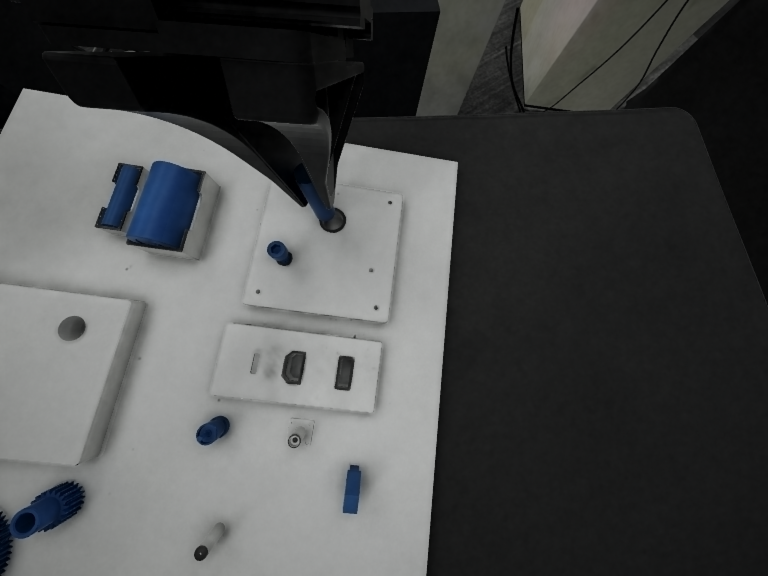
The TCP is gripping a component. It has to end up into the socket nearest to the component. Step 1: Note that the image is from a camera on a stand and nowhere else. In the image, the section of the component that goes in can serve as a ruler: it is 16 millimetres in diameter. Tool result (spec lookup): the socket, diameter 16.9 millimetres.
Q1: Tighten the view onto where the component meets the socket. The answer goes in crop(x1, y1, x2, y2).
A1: crop(260, 170, 360, 270)
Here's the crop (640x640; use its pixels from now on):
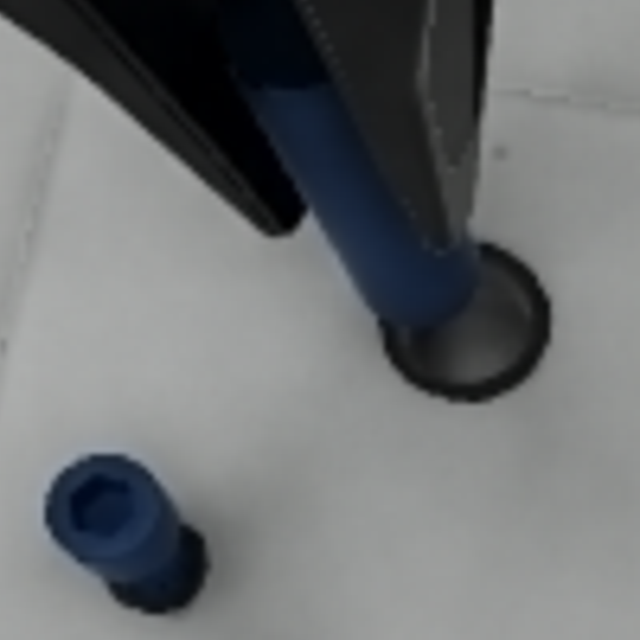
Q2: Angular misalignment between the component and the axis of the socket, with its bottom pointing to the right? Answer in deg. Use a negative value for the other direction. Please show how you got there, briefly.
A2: Bottom at (418, 271)
30 mm back along its center line: (355, 138)
If it were straight, that would be at (376, 136)
The difference has a component of 20.6 px to the left
At about 9.42 px/mm, that's 20.6 / 9.42 = 2.2 mm
Its upper end leans asin(2.2 / 30) = 4° that way, so its bottom points to the right
Answer: 4
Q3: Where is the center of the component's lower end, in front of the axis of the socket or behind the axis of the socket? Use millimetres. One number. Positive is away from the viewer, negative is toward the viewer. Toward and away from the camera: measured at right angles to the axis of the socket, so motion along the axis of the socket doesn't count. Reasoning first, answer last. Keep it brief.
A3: Bottom at (418, 271), socket at (465, 319)
Gap along the axis ≈ 4.1 mm
Pushed straight in, it lands at (423, 286)
Its miss has a component of 42.2 px away from the viewer
Scale that way ≈ 7.29 px/mm
Offset = 42.2 / 7.29 = 5.8 mm
Answer: 5.8
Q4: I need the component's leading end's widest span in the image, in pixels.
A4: 128 px
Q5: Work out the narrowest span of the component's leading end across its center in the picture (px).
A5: 116 px
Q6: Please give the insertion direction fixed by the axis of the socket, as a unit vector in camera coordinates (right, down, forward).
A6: [-0.08, 0.19, 0.98]
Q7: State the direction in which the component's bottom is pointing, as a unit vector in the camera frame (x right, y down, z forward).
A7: [-0.01, 0.18, 0.98]
